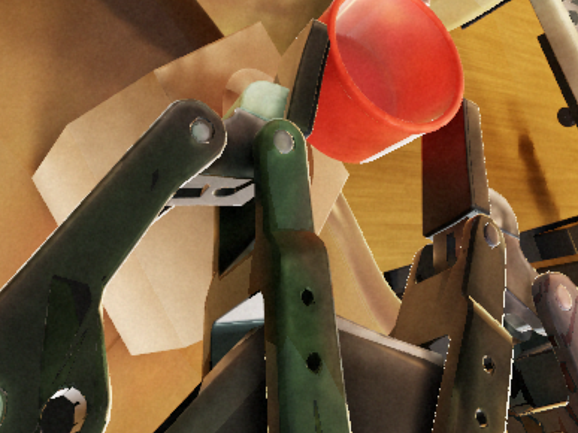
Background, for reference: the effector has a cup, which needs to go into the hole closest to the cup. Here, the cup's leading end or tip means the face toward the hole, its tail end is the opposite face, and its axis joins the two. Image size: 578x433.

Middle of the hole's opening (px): (271, 132)
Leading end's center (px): (343, 92)
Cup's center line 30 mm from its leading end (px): (390, 56)
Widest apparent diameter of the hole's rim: 146 px
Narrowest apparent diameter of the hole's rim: 78 px
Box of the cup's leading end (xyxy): [280, 31, 399, 164]
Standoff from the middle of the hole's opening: 29.6 mm
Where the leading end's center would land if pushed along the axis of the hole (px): (278, 127)

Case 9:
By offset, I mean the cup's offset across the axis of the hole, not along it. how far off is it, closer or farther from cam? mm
farther, 5.9 mm

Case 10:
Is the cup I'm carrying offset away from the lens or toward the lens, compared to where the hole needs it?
It's offset away from the lens.

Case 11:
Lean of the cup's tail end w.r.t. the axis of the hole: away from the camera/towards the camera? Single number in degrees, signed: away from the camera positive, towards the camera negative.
-28

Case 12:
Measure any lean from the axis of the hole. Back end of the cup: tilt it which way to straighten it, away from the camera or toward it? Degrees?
Away from the camera, 28°
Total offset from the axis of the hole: 6.0 mm
